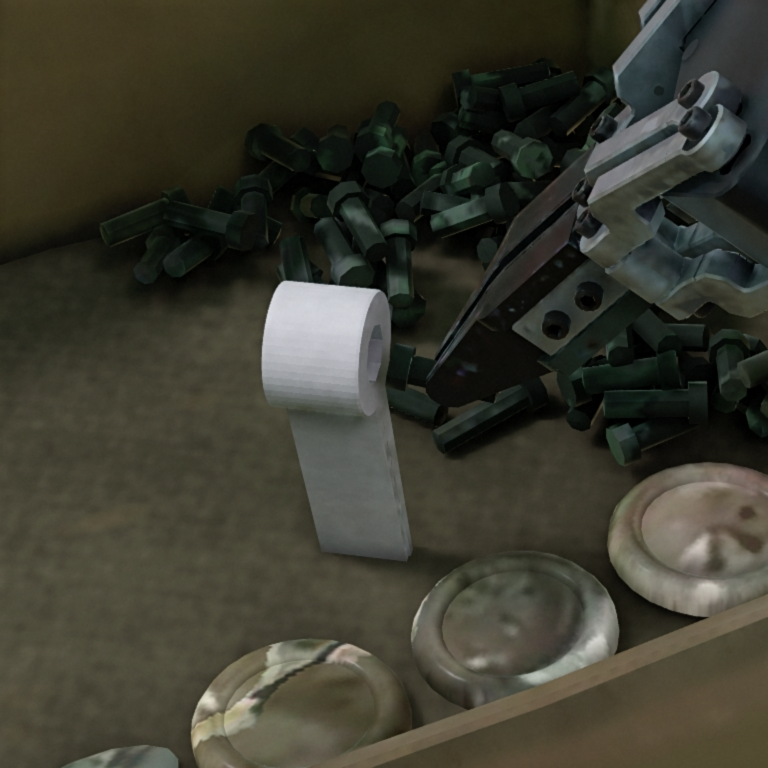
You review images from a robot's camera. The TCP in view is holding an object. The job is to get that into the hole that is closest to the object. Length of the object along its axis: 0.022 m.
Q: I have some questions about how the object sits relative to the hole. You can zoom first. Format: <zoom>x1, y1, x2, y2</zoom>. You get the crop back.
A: <zoom>320, 280, 460, 420</zoom>
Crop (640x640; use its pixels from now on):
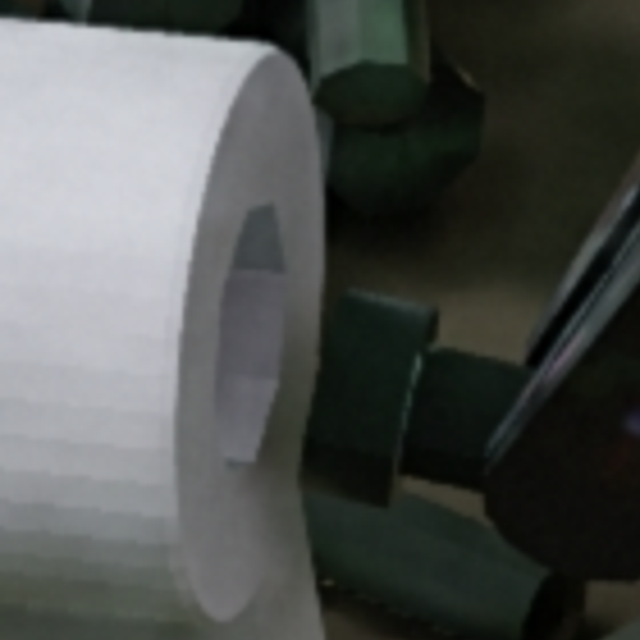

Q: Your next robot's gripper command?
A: Tilt the object's back end 7° up in the image and 8° closer to the camera, pivoting on its leading end. Move the object 2 mm up in the image and 2 mm closer to the camera. Then push it straight in.

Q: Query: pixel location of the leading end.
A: (323, 388)

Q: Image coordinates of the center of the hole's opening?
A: (250, 336)

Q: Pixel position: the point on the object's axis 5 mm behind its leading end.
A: (437, 414)

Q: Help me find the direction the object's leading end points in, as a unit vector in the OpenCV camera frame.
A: [-0.97, -0.22, 0.10]

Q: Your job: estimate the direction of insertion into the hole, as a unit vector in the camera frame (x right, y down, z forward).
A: [-0.97, -0.10, 0.24]

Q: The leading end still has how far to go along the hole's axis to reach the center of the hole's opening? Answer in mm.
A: 3 mm

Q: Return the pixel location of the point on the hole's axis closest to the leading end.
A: (318, 343)

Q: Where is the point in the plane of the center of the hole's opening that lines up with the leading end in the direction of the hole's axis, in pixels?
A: (255, 381)
